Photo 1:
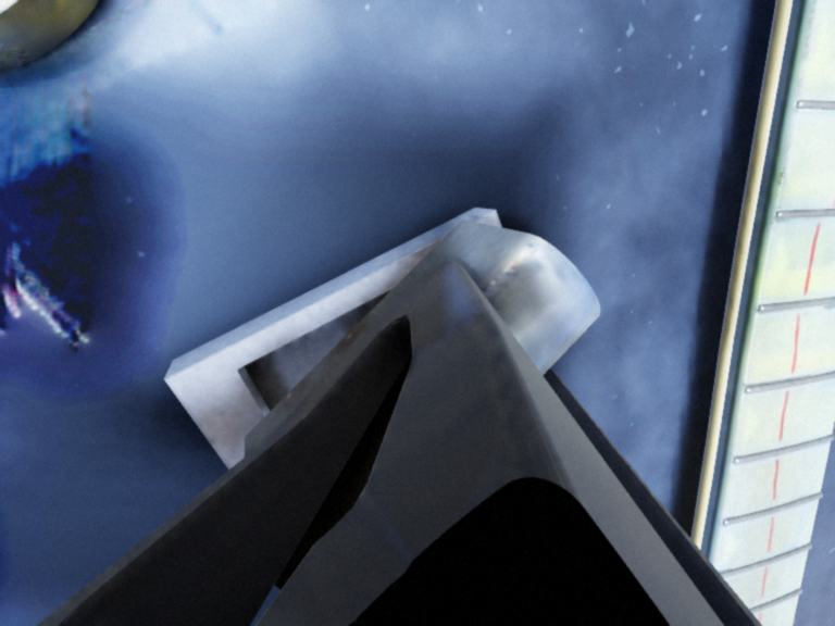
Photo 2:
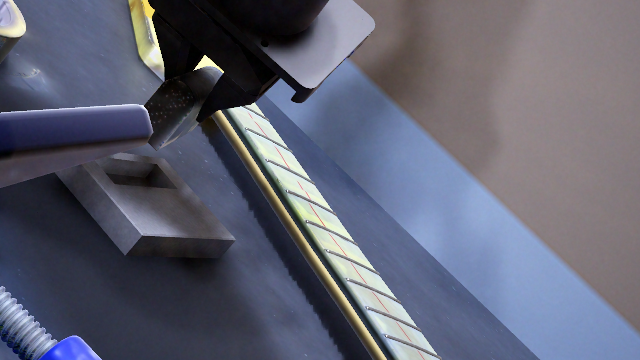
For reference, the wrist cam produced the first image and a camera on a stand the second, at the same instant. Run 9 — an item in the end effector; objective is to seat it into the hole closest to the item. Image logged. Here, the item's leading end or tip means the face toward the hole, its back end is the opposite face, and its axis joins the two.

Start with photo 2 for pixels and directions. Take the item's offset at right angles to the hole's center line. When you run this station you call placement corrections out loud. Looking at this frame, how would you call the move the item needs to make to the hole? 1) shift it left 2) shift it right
2
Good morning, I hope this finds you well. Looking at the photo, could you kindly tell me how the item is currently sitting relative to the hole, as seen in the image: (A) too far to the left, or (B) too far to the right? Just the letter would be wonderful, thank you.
A
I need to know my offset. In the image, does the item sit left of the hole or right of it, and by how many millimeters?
Left of it, 5.0 mm
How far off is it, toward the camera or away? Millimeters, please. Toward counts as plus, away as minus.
-3.3 mm
